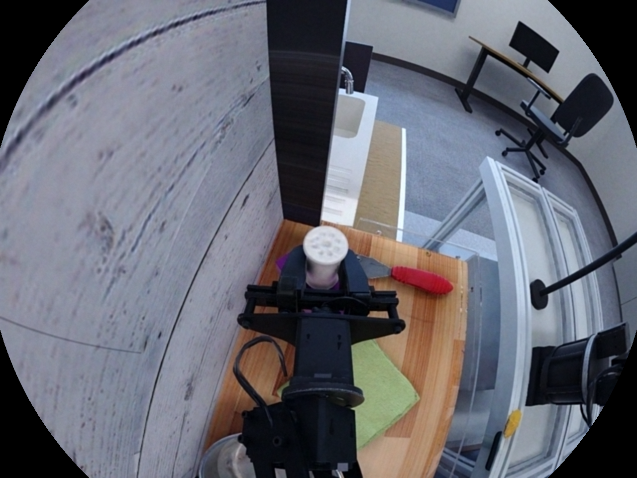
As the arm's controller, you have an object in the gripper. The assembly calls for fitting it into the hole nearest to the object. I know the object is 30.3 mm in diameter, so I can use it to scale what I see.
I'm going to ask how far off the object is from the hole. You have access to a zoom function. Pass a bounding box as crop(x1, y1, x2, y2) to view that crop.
crop(270, 230, 370, 330)
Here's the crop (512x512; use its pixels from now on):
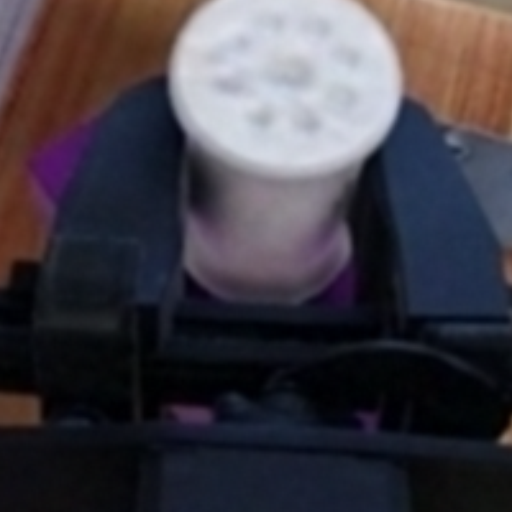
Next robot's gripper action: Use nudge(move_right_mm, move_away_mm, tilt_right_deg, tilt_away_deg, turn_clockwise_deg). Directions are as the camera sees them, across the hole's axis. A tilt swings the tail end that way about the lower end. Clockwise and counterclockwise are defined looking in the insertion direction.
nudge(-0.1, 2.3, 2, -4, 0)
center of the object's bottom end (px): (263, 225)
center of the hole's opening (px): (264, 218)
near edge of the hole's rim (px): (244, 309)
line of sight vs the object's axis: 24°
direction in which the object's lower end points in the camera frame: [-0.05, 0.53, 0.85]
